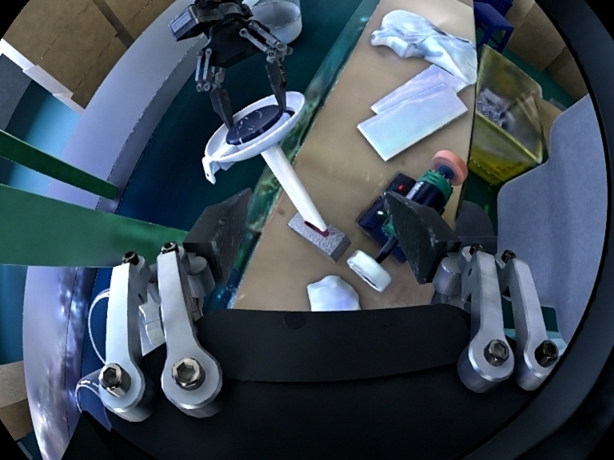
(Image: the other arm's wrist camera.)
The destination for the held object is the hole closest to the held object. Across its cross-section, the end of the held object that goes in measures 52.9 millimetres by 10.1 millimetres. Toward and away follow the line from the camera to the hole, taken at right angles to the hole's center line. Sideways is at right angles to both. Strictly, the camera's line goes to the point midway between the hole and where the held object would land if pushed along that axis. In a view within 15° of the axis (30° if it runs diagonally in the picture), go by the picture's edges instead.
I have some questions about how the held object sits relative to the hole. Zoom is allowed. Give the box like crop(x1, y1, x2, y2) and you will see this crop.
crop(220, 110, 380, 270)
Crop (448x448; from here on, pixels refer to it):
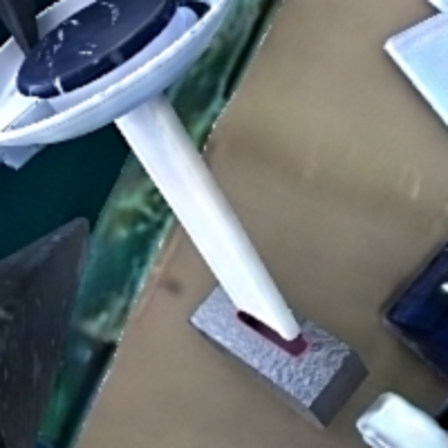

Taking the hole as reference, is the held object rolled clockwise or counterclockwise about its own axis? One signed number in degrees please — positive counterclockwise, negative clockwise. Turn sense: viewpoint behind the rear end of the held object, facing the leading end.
0

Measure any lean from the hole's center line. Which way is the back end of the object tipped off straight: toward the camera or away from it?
The back end is tipped away from the camera.

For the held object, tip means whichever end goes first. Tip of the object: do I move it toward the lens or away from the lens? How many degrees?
Away from the lens, 6°

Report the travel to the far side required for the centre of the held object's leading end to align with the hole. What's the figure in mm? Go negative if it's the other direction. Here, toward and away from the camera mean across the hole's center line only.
1.9

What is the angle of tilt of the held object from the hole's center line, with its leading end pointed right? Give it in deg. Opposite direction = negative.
-5

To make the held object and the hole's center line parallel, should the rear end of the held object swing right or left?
left

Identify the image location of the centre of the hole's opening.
(272, 328)

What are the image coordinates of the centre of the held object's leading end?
(267, 317)

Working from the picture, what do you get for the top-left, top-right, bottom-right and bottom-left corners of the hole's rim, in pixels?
(248, 299), (312, 340), (297, 358), (234, 316)

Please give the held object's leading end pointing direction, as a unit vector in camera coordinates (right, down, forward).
[0.38, 0.57, 0.73]

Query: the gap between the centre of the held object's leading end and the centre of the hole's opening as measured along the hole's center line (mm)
13.8

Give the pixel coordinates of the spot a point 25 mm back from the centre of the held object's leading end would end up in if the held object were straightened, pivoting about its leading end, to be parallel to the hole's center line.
(250, 295)

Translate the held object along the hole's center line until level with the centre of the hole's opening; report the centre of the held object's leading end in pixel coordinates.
(275, 328)
